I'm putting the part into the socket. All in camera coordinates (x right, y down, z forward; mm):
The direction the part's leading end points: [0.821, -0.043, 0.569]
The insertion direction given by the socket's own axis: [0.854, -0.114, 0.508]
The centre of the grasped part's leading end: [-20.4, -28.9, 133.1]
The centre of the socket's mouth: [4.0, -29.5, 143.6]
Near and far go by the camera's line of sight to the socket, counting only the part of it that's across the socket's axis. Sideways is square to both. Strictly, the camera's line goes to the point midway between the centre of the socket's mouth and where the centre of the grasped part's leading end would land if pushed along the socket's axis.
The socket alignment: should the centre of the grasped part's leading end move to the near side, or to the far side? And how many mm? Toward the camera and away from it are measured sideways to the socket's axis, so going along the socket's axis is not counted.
3.8 mm to the near side
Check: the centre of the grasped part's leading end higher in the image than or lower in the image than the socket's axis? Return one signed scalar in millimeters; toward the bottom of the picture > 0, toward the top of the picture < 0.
-1.7
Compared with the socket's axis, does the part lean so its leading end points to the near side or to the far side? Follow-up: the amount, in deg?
3° to the far side
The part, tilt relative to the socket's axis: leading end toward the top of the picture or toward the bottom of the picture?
Down
